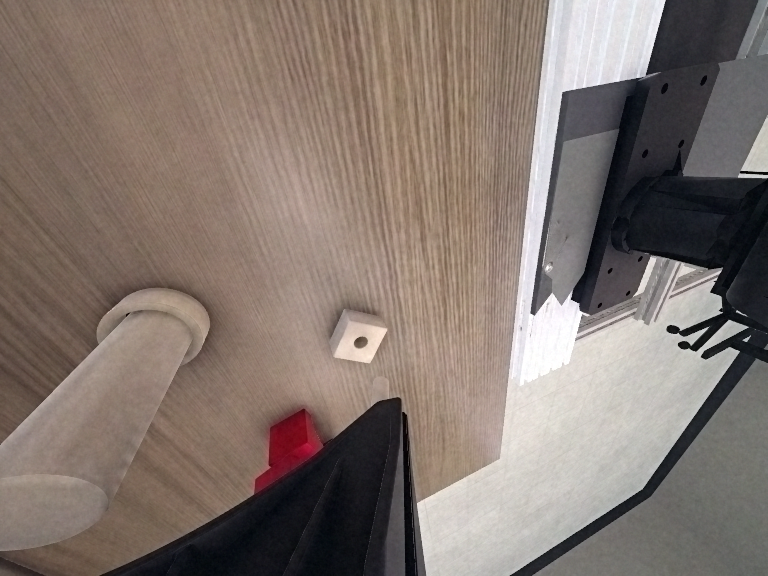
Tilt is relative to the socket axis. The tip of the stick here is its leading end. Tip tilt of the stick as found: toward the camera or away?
As found, the tip is tilted 11° away from the camera.

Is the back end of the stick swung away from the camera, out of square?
No

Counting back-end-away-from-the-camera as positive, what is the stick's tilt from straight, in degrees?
-11 degrees

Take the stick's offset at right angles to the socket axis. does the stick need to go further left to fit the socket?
yes

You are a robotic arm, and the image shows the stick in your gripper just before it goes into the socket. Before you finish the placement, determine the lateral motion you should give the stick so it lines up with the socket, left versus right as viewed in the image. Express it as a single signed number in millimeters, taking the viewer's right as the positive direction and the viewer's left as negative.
-2 mm

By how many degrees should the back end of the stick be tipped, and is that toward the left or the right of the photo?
18°, toward the right.

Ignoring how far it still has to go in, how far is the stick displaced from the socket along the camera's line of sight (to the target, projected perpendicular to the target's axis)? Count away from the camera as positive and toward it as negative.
+5 mm

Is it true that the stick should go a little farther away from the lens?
No
